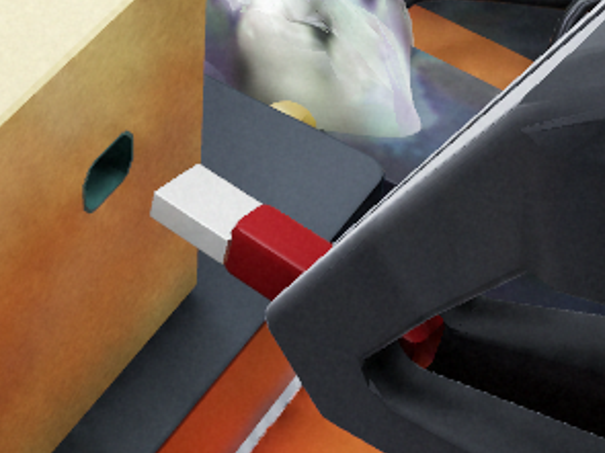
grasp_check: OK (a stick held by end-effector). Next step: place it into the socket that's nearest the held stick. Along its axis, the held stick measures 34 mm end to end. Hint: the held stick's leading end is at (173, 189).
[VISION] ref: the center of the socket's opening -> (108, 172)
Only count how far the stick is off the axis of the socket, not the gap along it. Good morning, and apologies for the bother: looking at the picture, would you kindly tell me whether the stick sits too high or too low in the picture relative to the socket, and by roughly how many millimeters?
Too high, by 1.8 mm
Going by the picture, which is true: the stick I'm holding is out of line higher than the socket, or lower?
higher
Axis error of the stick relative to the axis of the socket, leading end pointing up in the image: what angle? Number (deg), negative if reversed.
4.7
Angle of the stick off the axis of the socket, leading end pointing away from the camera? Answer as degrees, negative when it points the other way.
2.8
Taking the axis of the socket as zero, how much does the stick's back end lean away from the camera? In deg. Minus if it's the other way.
-2.8
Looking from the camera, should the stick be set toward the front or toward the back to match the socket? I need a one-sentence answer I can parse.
It should be set toward the back.
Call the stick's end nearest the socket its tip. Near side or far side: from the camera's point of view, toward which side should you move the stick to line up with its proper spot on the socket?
Far side
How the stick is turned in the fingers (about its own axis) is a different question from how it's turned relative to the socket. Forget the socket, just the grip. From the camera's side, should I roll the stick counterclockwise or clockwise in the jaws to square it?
counterclockwise
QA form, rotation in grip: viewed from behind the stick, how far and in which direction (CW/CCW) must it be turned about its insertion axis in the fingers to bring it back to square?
11.2° CCW
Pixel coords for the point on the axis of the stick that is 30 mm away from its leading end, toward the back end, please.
(395, 334)
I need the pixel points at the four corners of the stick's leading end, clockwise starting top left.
(153, 191), (198, 162), (192, 186), (148, 216)
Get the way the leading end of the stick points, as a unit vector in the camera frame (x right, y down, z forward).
[-0.76, -0.47, 0.45]
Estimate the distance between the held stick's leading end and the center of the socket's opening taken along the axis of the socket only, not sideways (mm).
9.4 mm
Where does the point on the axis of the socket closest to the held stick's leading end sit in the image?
(175, 208)
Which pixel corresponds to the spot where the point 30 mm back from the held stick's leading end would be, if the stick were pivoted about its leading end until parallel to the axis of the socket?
(410, 315)
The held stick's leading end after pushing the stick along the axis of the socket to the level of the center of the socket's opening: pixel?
(105, 152)
